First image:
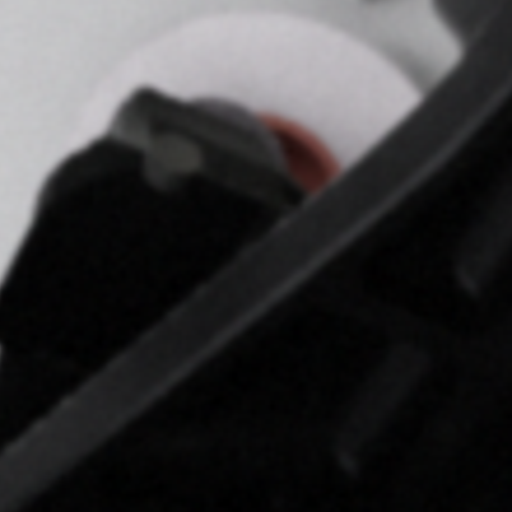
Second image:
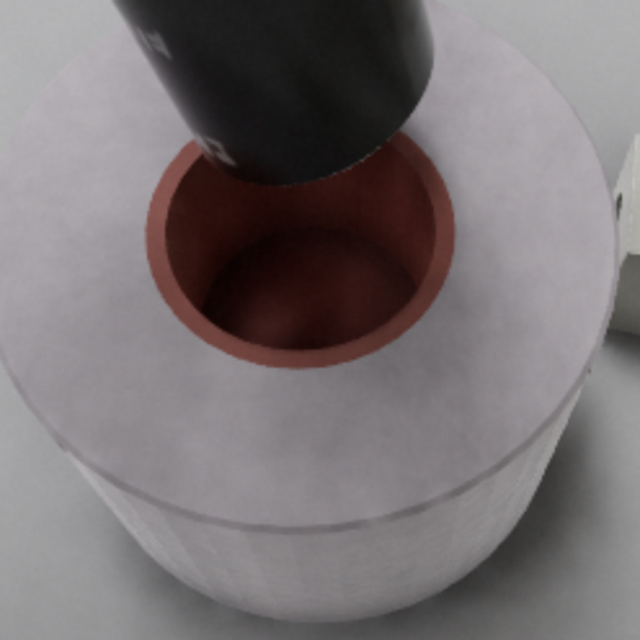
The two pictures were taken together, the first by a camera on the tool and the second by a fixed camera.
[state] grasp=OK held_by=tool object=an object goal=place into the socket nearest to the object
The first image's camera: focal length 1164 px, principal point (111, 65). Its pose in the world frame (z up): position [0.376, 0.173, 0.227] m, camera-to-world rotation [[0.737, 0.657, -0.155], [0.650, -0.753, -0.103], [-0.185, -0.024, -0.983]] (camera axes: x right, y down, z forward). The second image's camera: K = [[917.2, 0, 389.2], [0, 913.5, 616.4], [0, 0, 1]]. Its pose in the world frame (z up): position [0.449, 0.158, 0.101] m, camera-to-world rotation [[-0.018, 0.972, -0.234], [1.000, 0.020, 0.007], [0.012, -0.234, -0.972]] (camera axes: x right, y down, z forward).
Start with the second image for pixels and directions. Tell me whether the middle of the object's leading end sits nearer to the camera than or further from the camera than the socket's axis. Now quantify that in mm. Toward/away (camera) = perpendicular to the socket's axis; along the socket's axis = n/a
9 mm further
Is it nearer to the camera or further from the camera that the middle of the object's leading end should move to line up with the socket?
Nearer
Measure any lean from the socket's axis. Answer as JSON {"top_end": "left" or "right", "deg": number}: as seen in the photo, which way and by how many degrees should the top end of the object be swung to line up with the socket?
{"top_end": "right", "deg": 16}
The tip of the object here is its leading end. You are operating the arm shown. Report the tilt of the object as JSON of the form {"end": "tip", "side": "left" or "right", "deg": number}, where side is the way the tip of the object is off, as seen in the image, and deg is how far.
{"end": "tip", "side": "right", "deg": 16}
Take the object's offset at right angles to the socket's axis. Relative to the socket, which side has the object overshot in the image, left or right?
Right
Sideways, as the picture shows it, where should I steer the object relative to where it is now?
Further left
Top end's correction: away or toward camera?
toward
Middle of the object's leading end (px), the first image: (214, 172)
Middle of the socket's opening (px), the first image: (251, 209)
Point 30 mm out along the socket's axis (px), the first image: (239, 227)
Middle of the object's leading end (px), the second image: (313, 89)
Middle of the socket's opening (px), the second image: (300, 229)
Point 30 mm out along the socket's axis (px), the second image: (272, 4)
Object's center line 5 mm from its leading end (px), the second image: (296, 49)
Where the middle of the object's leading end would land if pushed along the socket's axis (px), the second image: (319, 160)
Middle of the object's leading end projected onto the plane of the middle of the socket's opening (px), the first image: (220, 168)
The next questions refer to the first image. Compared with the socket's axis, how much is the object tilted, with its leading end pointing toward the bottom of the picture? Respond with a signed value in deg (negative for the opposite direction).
-9
